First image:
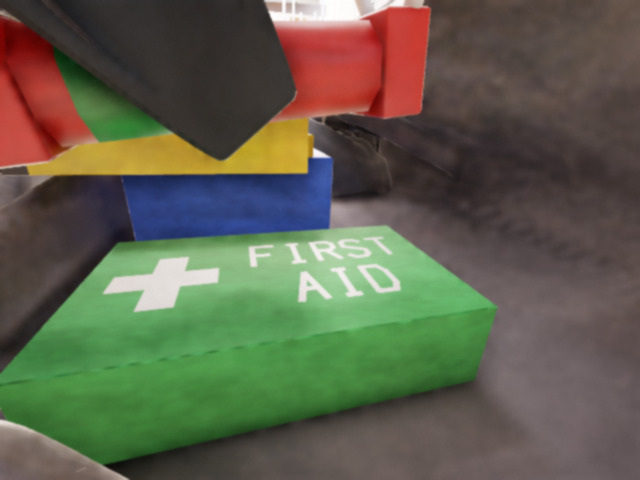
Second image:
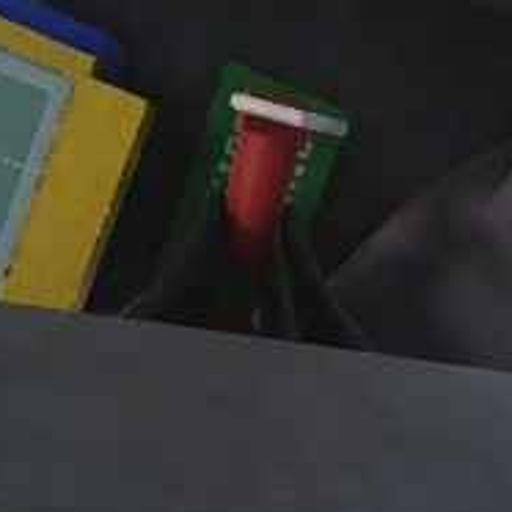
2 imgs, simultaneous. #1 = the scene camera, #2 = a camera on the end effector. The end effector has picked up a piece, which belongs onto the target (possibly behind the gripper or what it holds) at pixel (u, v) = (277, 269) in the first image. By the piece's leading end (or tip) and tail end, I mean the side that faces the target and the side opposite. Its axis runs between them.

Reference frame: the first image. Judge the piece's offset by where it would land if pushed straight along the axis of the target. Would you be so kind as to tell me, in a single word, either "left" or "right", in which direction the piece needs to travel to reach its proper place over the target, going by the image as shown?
right
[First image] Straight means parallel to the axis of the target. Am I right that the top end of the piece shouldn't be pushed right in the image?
No
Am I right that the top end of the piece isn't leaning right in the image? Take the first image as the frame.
Yes
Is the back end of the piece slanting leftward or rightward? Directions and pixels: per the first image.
It slants leftward.
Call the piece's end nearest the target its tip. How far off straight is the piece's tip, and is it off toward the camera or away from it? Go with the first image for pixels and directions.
5.0°, away from the camera
